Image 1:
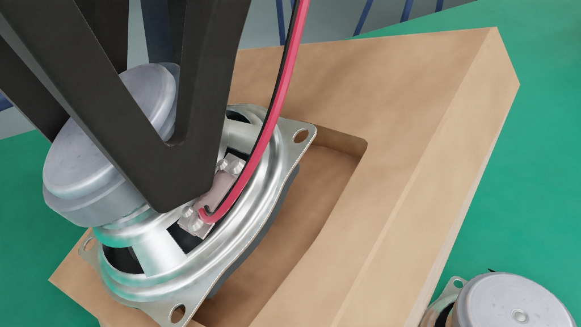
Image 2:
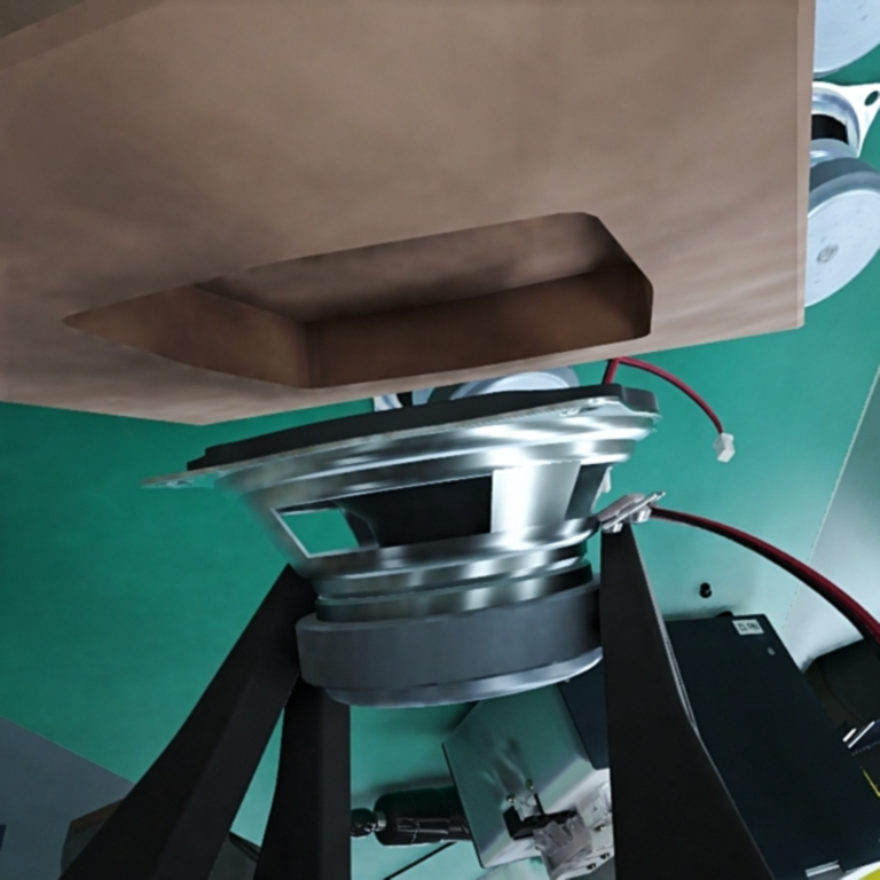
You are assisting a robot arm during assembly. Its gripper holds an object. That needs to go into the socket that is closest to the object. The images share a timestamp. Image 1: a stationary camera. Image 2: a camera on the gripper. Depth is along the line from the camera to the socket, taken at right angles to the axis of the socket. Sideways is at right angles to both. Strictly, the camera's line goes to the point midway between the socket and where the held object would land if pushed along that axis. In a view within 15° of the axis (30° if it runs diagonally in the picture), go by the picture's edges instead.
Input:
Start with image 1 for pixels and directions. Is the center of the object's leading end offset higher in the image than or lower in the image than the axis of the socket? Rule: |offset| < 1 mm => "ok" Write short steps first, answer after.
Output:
Leading end at (194, 200), socket at (239, 207)
Gap along the axis ≈ 14.5 mm
Pushed straight in, it lands at (224, 228)
Its miss has a component of 25.0 px toward the bottom of the picture
Scale that way ≈ 3.31 px/mm
Offset = 25.0 / 3.31 = 7.6 mm
So: lower

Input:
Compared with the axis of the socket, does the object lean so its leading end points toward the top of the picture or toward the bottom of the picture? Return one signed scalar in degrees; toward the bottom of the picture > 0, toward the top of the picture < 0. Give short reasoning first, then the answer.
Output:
Leading end at (194, 200)
10 mm back along its center line: (171, 181)
If it were straight, that would be at (171, 179)
The difference has a component of 0.7 px toward the bottom of the picture
At about 3.69 px/mm, that's 0.7 / 3.69 = 0.2 mm
Its tail end leans asin(0.2 / 10) = 1° that way, so its leading end points toward the top of the picture
So: -1
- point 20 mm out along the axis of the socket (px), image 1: (197, 167)
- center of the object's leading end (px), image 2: (431, 433)
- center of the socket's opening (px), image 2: (400, 330)
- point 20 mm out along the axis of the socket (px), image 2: (412, 468)
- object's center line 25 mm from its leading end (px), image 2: (455, 600)
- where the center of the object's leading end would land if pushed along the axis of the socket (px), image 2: (422, 339)

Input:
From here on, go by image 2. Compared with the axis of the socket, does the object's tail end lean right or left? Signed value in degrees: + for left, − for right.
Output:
-3

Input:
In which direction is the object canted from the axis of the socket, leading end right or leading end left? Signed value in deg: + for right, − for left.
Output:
-3

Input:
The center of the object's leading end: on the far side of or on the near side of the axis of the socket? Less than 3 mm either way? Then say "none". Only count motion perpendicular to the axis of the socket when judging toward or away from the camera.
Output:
far side

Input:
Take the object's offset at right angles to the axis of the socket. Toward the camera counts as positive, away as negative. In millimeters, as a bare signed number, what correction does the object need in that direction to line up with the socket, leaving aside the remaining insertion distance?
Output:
7.2
